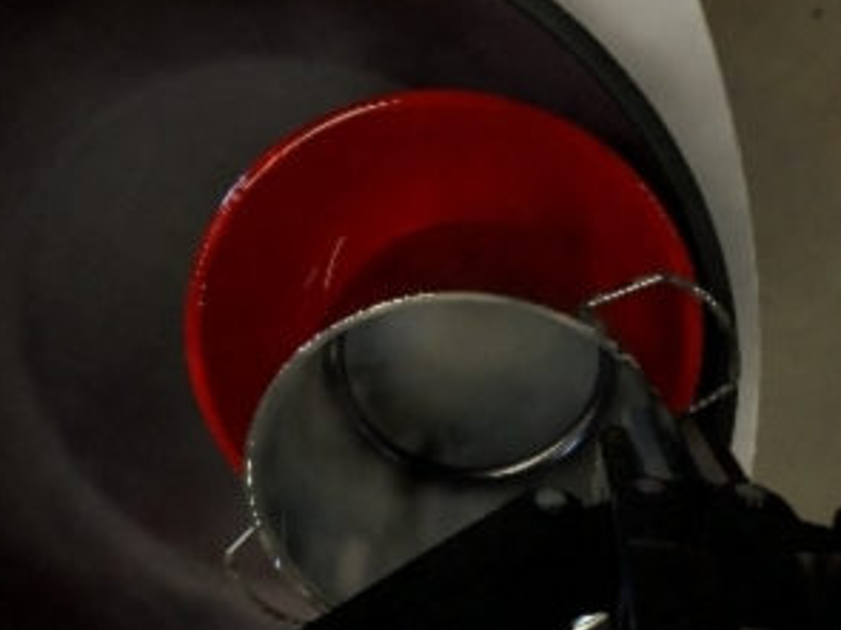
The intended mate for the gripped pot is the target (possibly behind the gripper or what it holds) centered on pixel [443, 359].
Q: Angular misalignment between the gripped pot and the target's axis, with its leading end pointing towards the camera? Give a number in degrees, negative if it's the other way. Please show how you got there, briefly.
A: If it were straight, the gripped pot would be seen about 23° from end-on
It's seen about 26° from end-on
Its rear end leans 26 - 23 = 3° farther from the camera, so its leading end points closer to the camera
Final answer: 3
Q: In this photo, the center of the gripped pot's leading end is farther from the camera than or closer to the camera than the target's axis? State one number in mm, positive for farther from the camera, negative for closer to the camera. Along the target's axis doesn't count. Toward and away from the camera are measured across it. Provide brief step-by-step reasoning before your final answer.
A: Leading end at [471, 359], target at [443, 359]
Gap along the axis ≈ 3.5 mm
Pushed straight in, it lands at [472, 355]
Its miss has a component of 7.1 px closer to the camera
Scale that way ≈ 2.95 px/mm
Offset = 7.1 / 2.95 = 2.4 mm
Final answer: -2.4
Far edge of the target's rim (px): [422, 559]
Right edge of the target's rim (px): [682, 385]
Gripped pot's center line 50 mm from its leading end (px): [465, 451]
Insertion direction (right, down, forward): [0.01, -0.31, 0.95]
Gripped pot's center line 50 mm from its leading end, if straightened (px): [466, 442]
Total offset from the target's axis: 9.1 mm
